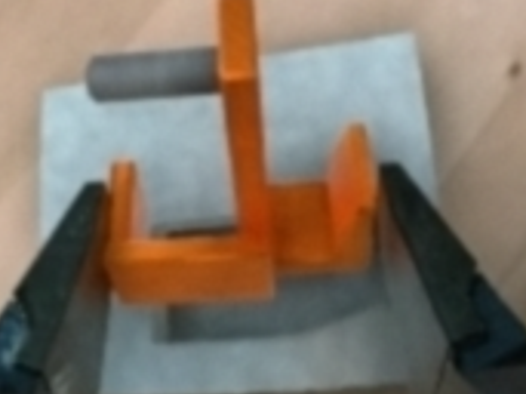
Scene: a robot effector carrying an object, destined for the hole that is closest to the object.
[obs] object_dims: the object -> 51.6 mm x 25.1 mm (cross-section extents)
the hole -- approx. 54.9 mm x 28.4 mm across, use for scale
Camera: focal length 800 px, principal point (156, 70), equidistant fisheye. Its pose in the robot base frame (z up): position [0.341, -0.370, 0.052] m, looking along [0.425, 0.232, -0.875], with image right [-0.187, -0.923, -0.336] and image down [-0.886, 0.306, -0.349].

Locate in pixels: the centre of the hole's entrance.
(267, 274)

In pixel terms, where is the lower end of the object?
(243, 248)

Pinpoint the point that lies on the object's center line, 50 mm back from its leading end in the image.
(224, 89)

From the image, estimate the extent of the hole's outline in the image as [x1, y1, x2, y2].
[150, 198, 393, 343]

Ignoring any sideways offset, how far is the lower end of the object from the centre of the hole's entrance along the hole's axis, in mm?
Can't tell exactly from nearly end-on: about 0 to 13 mm. A side view would settle it.

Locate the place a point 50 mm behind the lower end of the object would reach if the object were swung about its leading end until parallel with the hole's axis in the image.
(166, 200)

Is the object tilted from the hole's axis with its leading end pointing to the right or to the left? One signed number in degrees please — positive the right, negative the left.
-10

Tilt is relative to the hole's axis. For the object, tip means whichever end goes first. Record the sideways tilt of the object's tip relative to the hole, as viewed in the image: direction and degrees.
Left, 10°

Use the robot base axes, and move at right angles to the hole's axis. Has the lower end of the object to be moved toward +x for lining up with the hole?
No

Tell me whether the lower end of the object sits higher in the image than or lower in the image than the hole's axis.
Higher

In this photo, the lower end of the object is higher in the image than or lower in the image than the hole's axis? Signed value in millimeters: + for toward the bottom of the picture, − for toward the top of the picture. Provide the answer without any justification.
-5

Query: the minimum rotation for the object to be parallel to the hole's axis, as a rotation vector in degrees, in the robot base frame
[-14, -20, 0]

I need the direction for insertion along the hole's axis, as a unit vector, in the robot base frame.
[0.00, 0.00, -1.00]

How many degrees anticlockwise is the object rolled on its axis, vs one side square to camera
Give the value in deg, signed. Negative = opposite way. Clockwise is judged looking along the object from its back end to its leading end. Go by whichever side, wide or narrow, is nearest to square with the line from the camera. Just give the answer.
-4

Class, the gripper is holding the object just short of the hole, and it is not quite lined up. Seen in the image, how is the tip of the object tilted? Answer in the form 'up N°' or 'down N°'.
down 22°

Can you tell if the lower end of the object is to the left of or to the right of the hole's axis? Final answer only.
Left

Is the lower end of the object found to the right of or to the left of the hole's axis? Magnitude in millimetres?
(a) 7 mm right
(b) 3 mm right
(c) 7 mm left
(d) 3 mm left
d
